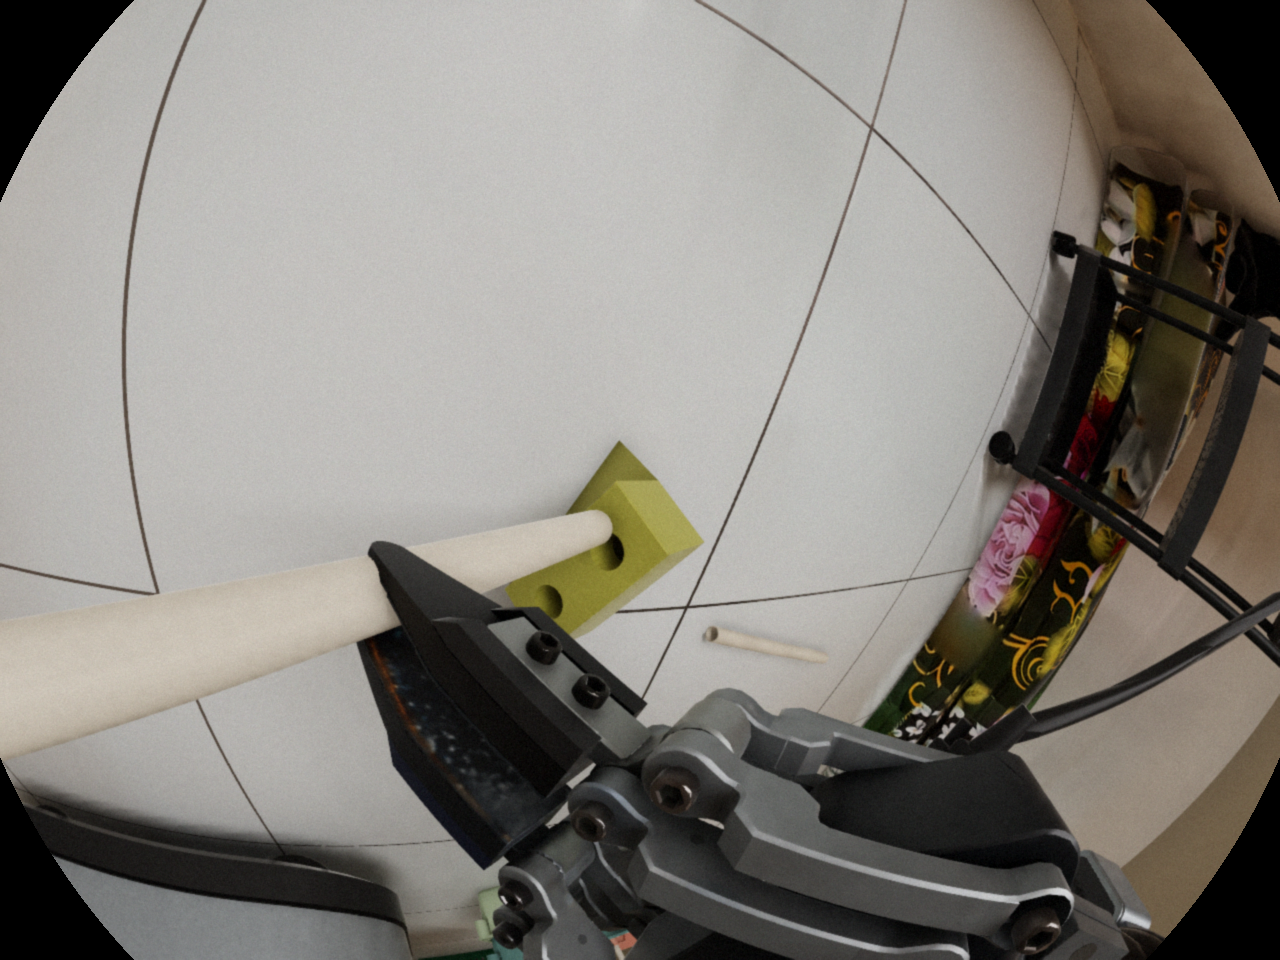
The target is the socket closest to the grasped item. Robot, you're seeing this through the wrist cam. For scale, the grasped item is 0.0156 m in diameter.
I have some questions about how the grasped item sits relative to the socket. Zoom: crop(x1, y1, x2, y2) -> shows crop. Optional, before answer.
crop(470, 430, 640, 600)
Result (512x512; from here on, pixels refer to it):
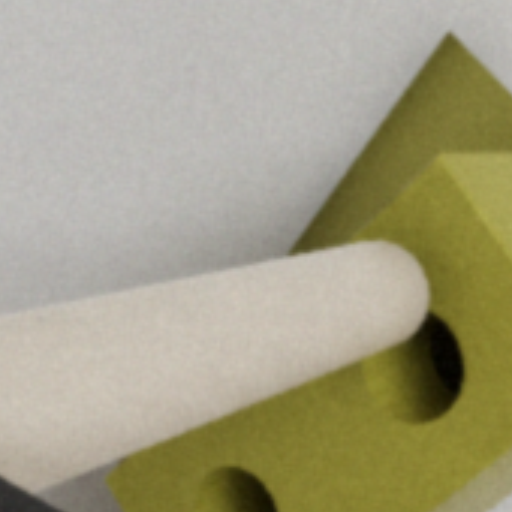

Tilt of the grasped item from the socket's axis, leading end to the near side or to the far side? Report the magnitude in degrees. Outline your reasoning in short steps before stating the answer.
If it were straight, the grasped item would be seen about 33° from end-on
It's seen about 22° from end-on
Its rear end leans 33 - 22 = 11° to the near side, so its leading end points to the far side
Final answer: 11 degrees to the far side

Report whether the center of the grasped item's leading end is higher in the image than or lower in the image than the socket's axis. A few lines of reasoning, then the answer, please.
Leading end at (378, 293), socket at (411, 365)
Gap along the axis ≈ 4.5 mm
Pushed straight in, it lands at (394, 291)
Its miss has a component of 76.0 px toward the top of the picture
Scale that way ≈ 6.75 px/mm
Offset = 76.0 / 6.75 = 11.3 mm
Final answer: Higher

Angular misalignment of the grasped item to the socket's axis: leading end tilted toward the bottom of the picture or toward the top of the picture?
Up

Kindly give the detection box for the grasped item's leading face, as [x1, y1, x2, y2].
[328, 240, 428, 346]

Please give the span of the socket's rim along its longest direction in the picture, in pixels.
118

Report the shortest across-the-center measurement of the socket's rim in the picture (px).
99

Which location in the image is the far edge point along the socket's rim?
(363, 374)

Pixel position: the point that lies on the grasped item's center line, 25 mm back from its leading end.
(310, 314)

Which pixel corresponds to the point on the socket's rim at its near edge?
(462, 355)

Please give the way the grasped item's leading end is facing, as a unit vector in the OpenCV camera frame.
[0.26, -0.02, 0.96]

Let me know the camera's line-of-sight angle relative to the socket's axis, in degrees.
33

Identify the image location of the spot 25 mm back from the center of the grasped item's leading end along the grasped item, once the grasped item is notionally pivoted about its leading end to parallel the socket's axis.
(275, 310)

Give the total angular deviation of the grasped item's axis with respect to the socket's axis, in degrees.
12
